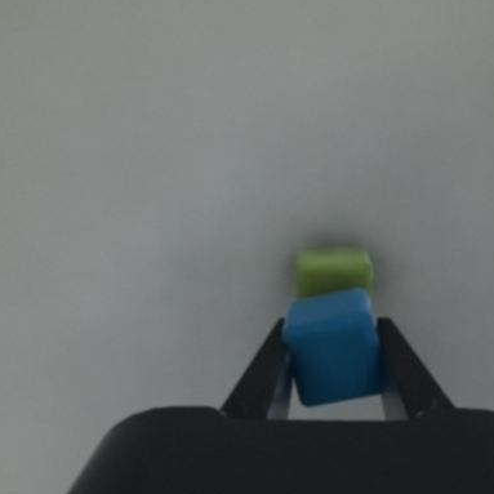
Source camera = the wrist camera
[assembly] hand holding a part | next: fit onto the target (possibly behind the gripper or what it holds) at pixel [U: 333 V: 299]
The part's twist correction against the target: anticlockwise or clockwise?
The twist correction is clockwise.
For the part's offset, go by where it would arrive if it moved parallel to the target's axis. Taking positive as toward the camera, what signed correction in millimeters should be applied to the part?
+6.4 mm
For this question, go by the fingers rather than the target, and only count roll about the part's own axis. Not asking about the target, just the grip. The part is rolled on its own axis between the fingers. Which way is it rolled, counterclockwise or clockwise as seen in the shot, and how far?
Counterclockwise, 12°
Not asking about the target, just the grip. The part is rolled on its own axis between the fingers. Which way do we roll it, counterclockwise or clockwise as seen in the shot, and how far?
Clockwise, 12°
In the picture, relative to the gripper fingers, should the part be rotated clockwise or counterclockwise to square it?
It should be rotated clockwise.
